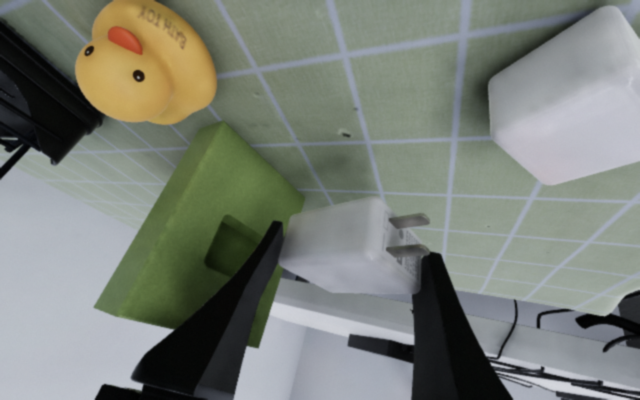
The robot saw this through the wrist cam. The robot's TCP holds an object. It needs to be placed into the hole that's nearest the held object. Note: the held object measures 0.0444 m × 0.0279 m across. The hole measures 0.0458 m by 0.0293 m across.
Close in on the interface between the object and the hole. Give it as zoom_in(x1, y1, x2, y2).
zoom_in(210, 10, 600, 400)
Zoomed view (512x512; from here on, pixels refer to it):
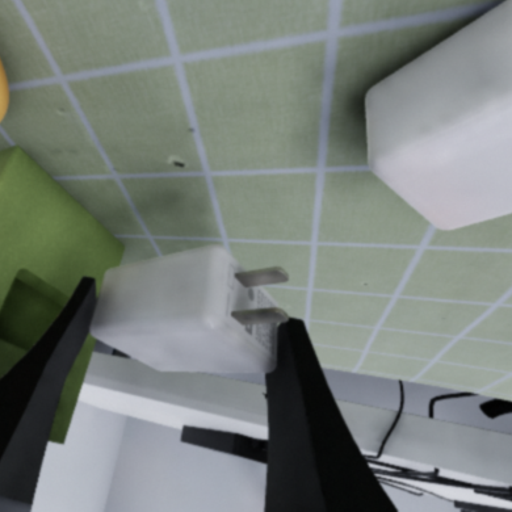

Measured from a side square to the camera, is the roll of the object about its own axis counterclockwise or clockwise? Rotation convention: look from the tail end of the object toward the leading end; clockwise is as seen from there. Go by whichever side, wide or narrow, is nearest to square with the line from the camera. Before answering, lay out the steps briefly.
Across its leading end, its midline runs from (124, 353) to (138, 292)
Square to the camera, that would run from (134, 355) to (128, 289)
So it's rolled about 26° clockwise
So: Clockwise

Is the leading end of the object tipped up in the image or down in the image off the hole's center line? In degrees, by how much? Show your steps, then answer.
Leading end at (131, 321)
50 mm back along its center line: (244, 311)
If it were straight, that would be at (252, 328)
The difference has a component of 16.6 px up in the image
At about 3.11 px/mm, that's 16.6 / 3.11 = 5.3 mm
Its tail end leans asin(5.3 / 50) = 6° that way, so its leading end points down in the image
So: 6° down

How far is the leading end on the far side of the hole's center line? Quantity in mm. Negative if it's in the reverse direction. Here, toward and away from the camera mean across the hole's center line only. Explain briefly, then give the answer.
Leading end at (131, 321), hole at (46, 320)
Gap along the axis ≈ 36.1 mm
Pushed straight in, it lands at (68, 318)
Its miss has a component of 22.1 px farther from the camera
Scale that way ≈ 1.68 px/mm
Offset = 22.1 / 1.68 = 13.2 mm
So: 13.2

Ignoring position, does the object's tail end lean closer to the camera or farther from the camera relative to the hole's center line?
Closer

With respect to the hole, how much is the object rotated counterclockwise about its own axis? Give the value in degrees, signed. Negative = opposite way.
-1
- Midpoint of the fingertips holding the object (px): (184, 312)
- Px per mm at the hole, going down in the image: 2.4
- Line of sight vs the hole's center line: 41°
